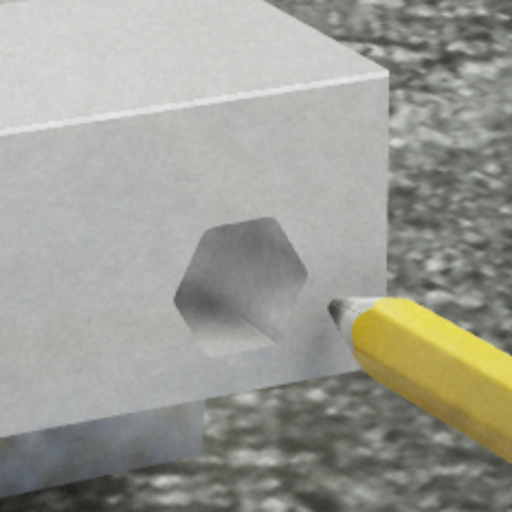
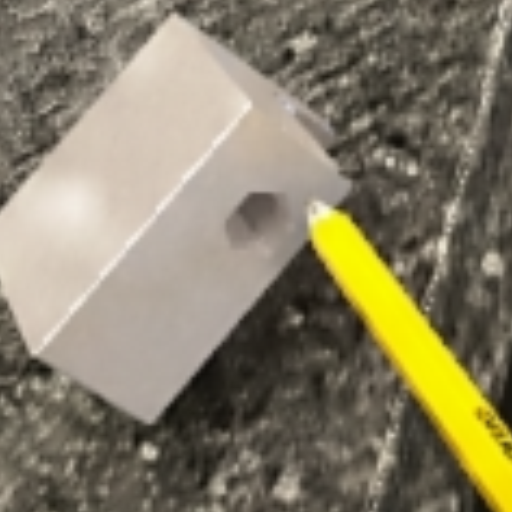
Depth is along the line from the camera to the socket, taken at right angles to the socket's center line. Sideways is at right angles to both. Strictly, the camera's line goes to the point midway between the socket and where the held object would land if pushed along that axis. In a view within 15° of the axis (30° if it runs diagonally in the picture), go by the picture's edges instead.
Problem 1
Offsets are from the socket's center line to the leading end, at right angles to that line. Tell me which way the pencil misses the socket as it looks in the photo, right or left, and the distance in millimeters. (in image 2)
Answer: Right, 9 millimeters

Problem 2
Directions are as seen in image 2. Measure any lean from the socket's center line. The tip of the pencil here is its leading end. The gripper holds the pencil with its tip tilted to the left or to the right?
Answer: The tip is tilted to the right.

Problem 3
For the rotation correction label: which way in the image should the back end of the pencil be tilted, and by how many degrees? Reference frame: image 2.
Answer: Right, 2°

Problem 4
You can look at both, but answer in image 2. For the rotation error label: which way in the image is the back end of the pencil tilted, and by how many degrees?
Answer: Left, 2°

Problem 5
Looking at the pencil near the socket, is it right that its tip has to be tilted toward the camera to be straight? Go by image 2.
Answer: Yes

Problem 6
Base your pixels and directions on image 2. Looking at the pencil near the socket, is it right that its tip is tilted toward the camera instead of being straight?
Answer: No
